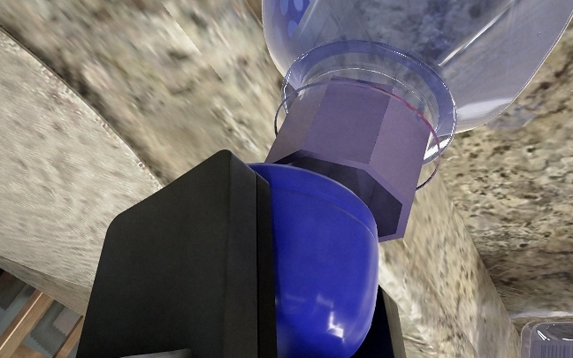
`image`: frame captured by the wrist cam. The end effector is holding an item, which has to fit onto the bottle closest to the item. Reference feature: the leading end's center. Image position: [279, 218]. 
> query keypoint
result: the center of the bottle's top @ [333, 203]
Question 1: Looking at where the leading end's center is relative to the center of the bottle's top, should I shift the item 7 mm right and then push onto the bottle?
Not yet. Tilt the item's rear end 11 deg left and 3 deg away from the camera, pivoting on its leading end. Then make that move, and guide it straight on.
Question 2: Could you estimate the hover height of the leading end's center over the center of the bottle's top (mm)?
6
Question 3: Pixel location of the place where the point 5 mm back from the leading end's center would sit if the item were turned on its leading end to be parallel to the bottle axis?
[268, 245]
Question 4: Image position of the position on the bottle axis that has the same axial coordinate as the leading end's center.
[322, 234]
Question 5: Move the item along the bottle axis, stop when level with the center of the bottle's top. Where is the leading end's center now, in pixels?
[292, 188]
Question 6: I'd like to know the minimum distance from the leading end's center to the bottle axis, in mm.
7
